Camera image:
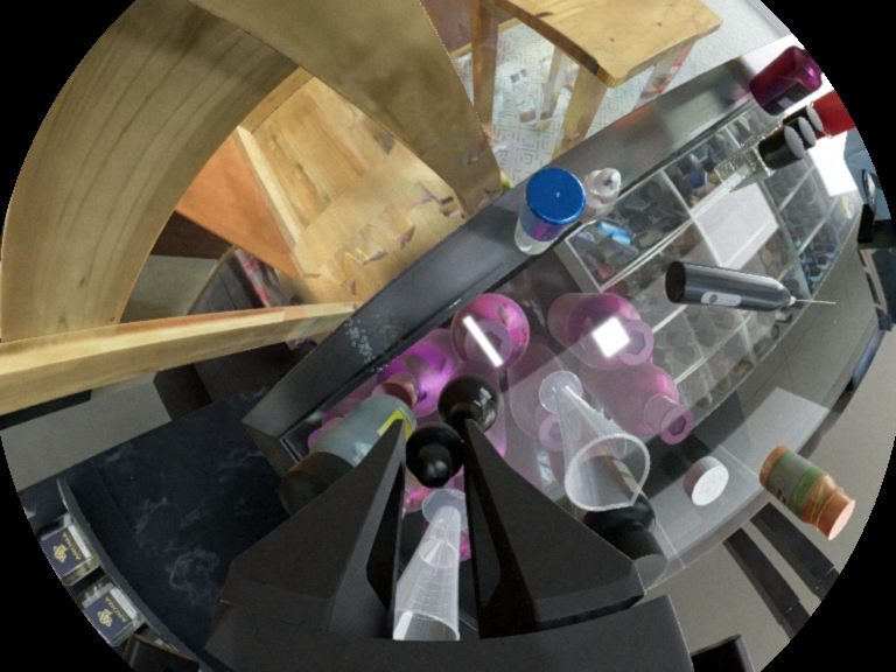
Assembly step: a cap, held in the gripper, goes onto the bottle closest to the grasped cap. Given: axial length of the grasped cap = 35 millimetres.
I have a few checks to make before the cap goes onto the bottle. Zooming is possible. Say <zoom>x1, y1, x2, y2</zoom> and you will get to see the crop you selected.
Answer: <zoom>360, 360, 560, 560</zoom>
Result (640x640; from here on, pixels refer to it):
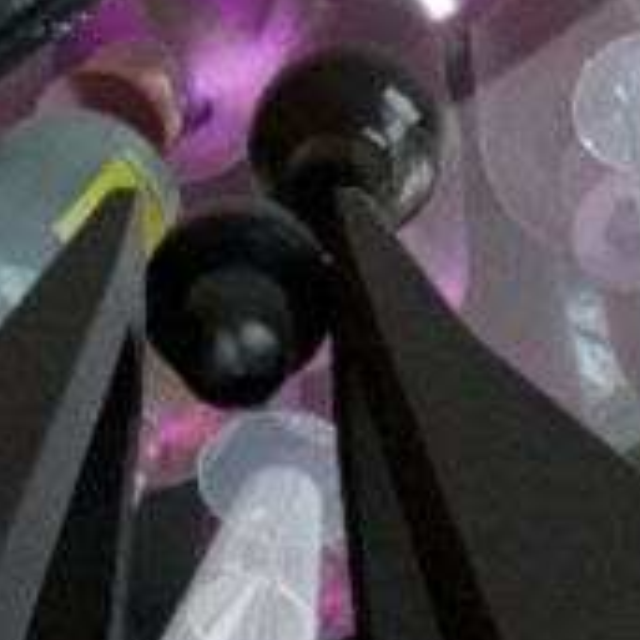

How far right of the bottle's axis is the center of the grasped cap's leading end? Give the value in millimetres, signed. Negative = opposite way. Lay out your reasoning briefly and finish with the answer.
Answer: Leading end at [238, 281], bottle at [328, 207]
Gap along the axis ≈ 31.3 mm
Pushed straight on, it lands at [279, 186]
Its miss has a component of 53.0 px left
Scale that way ≈ 6.6 px/mm
Offset = 53.0 / 6.6 = 8.0 mm
Answer: -8.0

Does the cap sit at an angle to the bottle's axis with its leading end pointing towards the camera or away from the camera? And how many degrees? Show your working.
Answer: Leading end at [238, 281]
30 mm back along its center line: [233, 353]
If it were straight, that would be at [177, 417]
The difference has a component of 70.7 px towards the camera
At about 8.19 px/mm, that's 70.7 / 8.19 = 8.6 mm
Its back end leans asin(8.6 / 30) = 17° that way, so its leading end points away from the camera
Answer: away, 17°

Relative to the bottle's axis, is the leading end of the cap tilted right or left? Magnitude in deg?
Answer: left, 6°
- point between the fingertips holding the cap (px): [236, 229]
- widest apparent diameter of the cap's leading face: 179 px
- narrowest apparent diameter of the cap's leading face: 169 px
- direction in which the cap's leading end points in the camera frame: [-0.03, 0.12, 0.99]
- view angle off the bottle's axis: 24°
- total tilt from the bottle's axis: 18°
